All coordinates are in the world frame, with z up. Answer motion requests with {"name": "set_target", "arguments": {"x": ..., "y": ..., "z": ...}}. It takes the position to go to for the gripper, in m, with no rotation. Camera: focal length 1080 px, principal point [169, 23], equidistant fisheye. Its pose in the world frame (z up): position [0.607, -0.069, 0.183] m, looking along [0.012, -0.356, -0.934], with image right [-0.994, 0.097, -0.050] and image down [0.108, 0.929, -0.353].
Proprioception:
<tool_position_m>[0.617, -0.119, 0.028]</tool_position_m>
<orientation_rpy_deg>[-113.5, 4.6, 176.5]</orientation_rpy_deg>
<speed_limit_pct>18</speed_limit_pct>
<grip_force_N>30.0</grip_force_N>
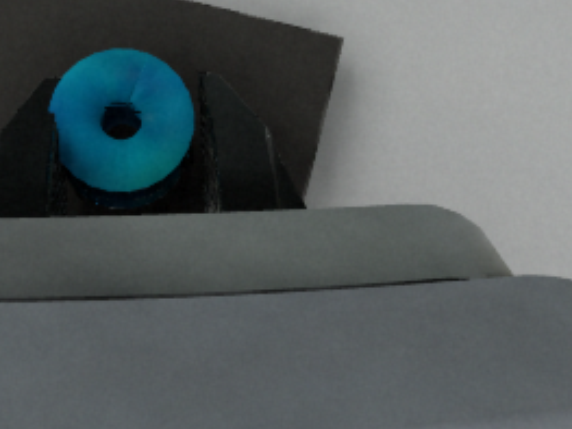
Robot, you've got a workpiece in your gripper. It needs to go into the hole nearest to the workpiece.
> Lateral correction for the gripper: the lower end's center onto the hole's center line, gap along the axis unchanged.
{"name": "set_target", "arguments": {"x": 0.617, "y": -0.119, "z": 0.028}}

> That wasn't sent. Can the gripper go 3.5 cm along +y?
{"name": "set_target", "arguments": {"x": 0.617, "y": -0.084, "z": 0.028}}

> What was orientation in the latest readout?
[-113.5, 4.6, 176.5]
